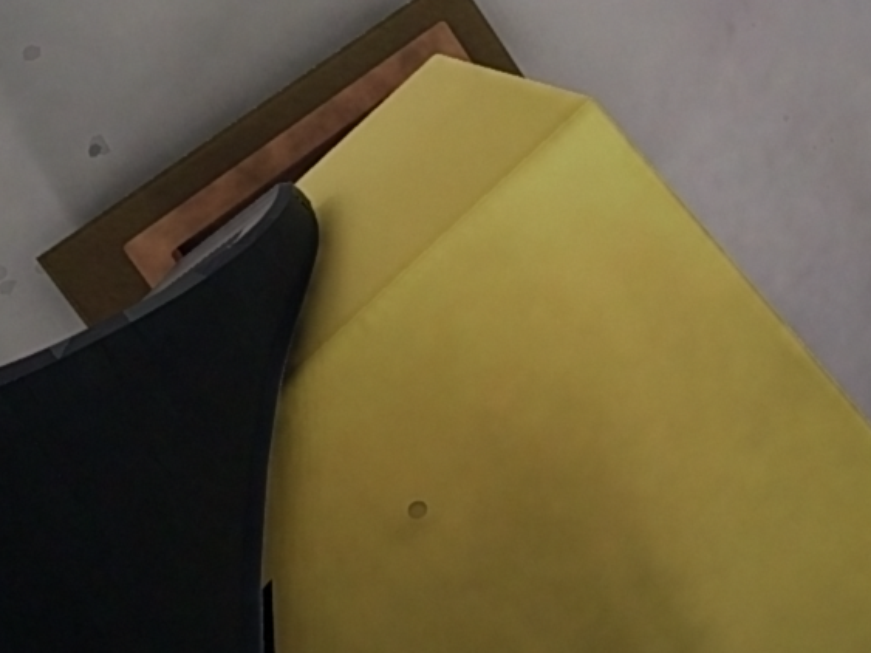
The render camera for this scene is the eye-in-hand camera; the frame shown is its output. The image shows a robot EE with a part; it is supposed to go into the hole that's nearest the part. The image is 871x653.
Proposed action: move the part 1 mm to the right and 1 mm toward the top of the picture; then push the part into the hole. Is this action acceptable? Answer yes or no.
No. Swing the part's back end 6° to the right and 9° toward the top of the picture, pivoting on its leading end. Roll it 8° clockwise, as seen from its back end. Then make that move, and slide it straight in.
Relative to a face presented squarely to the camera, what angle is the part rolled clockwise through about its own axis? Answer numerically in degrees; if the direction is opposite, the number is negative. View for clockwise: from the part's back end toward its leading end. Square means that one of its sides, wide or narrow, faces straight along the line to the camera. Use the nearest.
-21
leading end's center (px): [423, 311]
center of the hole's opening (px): [401, 283]
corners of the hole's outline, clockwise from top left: [168, 252], [437, 60], [606, 310], [364, 520]
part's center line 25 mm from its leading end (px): [456, 396]
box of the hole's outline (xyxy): [168, 60, 606, 520]
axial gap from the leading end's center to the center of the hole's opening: 18 mm
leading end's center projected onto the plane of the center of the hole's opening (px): [396, 286]
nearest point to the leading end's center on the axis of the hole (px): [429, 307]
